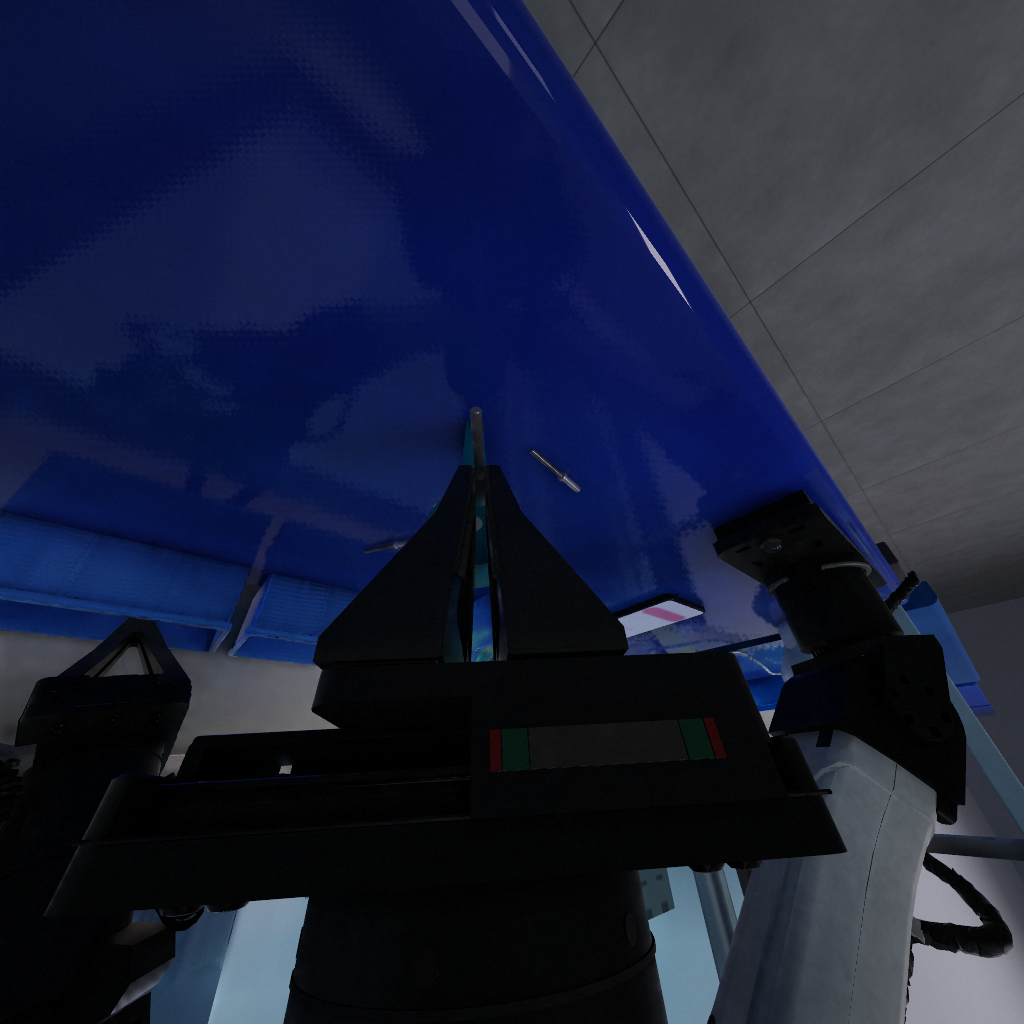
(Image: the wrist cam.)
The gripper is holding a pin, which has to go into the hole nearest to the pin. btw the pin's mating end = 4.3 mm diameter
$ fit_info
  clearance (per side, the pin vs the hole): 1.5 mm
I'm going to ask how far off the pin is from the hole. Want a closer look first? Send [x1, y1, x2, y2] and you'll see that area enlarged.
[430, 440, 550, 560]
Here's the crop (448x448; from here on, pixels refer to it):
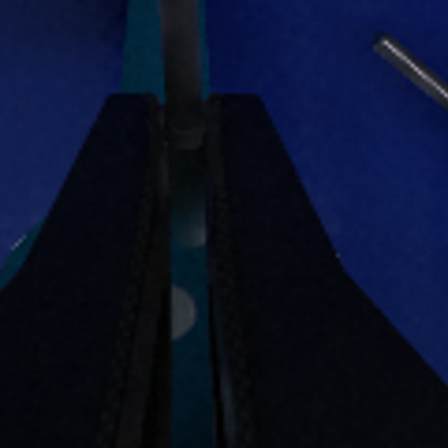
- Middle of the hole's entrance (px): [162, 312]
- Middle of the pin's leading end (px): [192, 237]
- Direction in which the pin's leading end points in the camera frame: [-0.04, 0.51, 0.86]
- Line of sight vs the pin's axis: 32.3°
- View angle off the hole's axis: 33.2°
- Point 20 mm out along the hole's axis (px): [155, 202]

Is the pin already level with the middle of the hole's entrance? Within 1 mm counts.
No
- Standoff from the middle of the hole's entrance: 15.2 mm

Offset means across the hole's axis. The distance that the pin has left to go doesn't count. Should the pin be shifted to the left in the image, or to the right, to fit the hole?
It should be shifted to the left.

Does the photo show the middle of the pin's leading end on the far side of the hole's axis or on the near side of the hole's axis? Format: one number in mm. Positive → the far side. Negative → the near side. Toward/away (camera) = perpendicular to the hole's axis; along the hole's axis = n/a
-0.9

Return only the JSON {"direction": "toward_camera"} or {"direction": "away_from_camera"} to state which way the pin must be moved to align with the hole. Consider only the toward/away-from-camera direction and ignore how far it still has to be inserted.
{"direction": "away_from_camera"}

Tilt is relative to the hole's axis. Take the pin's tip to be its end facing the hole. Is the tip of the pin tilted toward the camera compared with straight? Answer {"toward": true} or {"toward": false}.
{"toward": false}

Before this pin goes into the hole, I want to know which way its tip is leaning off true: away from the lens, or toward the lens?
Away from the lens
